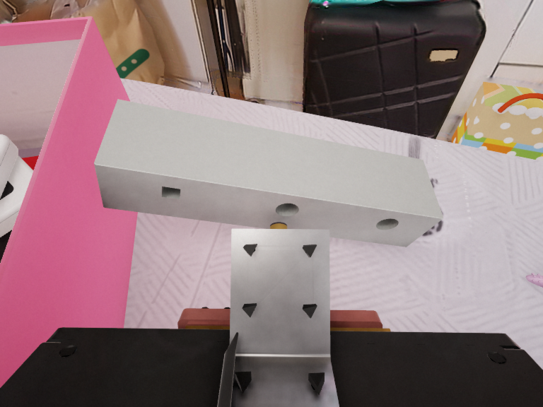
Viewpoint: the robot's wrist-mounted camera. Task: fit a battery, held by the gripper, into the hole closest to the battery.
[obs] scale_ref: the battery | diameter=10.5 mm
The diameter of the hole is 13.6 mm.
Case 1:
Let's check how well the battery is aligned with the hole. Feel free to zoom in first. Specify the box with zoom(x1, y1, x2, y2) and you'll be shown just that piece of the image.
zoom(210, 160, 310, 260)
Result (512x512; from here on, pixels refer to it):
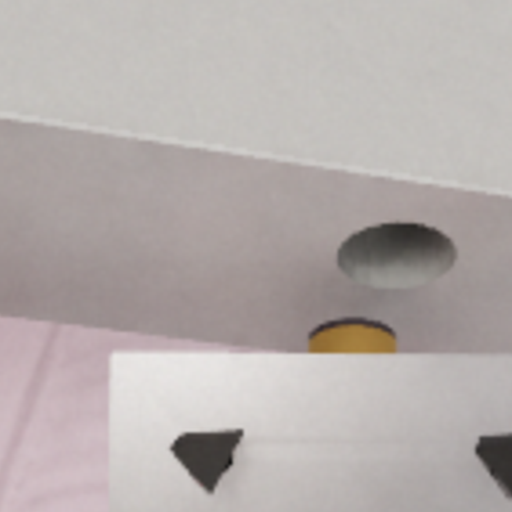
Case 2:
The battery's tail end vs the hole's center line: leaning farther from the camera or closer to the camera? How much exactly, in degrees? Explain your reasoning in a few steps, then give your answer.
If it were straight, the battery would be seen about 59° from end-on
It's seen about 62° from end-on
Its tail end leans 62 - 59 = 3° farther from the camera, so its leading end points closer to the camera
=> farther, 3 degrees
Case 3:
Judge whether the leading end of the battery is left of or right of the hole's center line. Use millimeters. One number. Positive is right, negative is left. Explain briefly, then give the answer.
Leading end at [352, 337], hole at [396, 256]
Gap along the axis ≈ 4.8 mm
Pushed straight in, it lands at [351, 302]
Its miss has a component of 46.7 px left
Scale that way ≈ 8.66 px/mm
Offset = 46.7 / 8.66 = 5.4 mm
=> -5.4
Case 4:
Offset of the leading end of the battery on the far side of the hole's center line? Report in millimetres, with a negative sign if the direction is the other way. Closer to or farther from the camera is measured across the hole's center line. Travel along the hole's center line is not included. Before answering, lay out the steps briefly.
Leading end at [352, 337], hole at [396, 256]
Gap along the axis ≈ 4.8 mm
Pushed straight in, it lands at [351, 302]
Its miss has a component of 44.4 px farther from the camera
Scale that way ≈ 4.65 px/mm
Offset = 44.4 / 4.65 = 9.5 mm
=> 9.5
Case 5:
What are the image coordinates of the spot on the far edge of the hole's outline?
[397, 288]
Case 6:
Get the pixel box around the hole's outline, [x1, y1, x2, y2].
[336, 222, 456, 288]
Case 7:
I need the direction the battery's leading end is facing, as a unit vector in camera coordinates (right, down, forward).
[0.00, -0.85, 0.53]
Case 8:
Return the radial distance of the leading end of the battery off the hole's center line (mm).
11.0 mm
